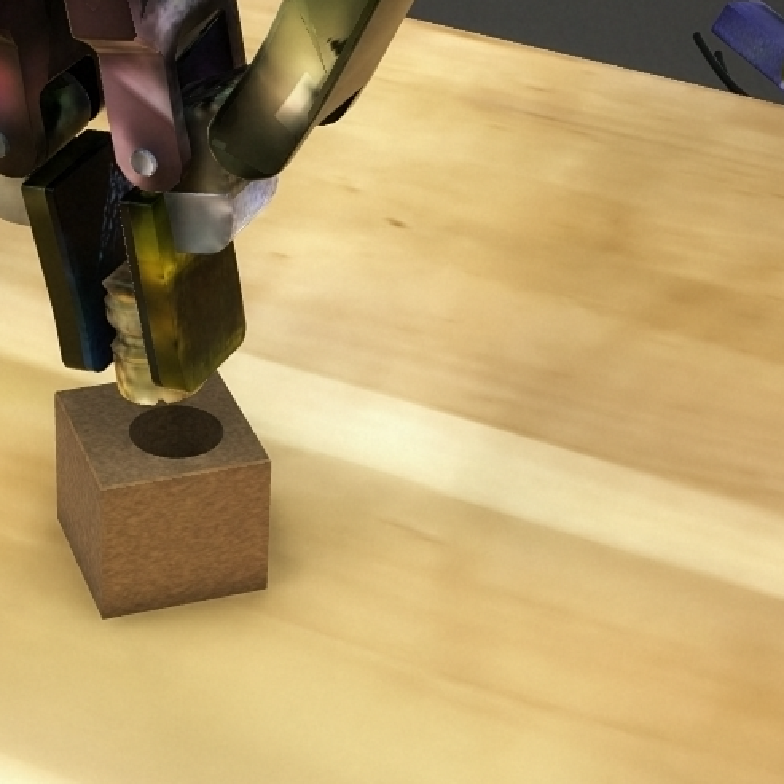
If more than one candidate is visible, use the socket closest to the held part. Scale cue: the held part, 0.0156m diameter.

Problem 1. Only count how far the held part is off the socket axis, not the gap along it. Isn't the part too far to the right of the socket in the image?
No

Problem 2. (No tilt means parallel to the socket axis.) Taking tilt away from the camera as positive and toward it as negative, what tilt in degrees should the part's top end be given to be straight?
-3°

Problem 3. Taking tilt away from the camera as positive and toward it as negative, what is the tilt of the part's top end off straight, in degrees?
+3°

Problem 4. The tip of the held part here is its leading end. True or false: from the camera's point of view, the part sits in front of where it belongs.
True

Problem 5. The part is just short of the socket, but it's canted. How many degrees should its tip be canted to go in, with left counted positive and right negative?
+9°
